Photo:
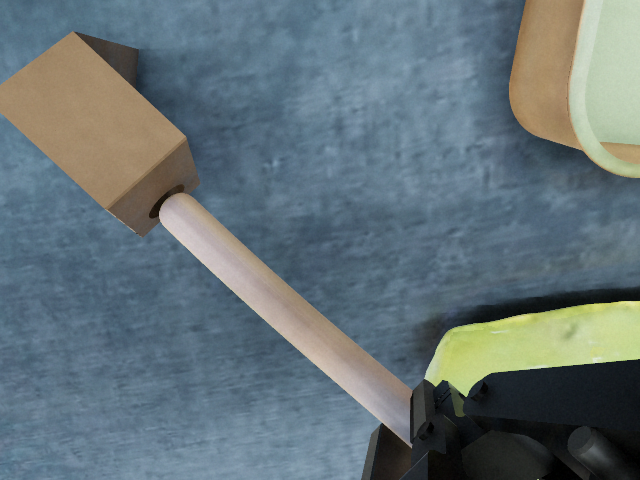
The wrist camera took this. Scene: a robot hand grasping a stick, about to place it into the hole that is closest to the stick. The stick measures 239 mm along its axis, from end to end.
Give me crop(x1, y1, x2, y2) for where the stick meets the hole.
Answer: crop(140, 160, 280, 300)
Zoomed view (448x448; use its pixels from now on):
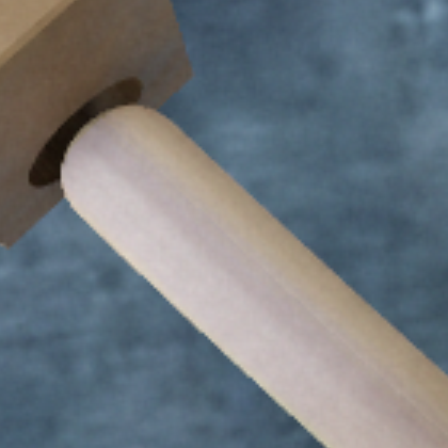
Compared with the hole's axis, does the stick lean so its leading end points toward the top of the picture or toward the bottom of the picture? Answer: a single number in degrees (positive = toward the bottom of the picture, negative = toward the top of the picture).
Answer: 1
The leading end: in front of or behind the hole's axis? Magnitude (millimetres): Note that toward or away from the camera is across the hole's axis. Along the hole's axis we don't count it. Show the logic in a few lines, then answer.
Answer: Leading end at x=95, y=139, hole at x=86, y=132
Gap along the axis ≈ 1.3 mm
Pushed straight in, it lands at x=86, y=131
Its miss has a component of 0.7 px toward the viewer
Scale that way ≈ 2.57 px/mm
Offset = 0.7 / 2.57 = 0.3 mm
So: in front, 0.3 mm
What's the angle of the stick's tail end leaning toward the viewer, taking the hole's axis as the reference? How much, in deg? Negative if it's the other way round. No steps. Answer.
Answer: 8
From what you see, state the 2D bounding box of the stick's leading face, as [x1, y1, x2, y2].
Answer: [51, 96, 137, 182]
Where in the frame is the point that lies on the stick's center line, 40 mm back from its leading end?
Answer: x=344, y=361
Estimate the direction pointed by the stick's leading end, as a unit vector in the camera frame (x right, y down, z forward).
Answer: [-0.75, -0.65, 0.12]
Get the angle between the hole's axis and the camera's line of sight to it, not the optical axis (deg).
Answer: 73°
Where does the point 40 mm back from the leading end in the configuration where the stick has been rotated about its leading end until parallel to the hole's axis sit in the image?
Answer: x=344, y=370
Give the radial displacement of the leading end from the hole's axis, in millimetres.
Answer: 0.3 mm
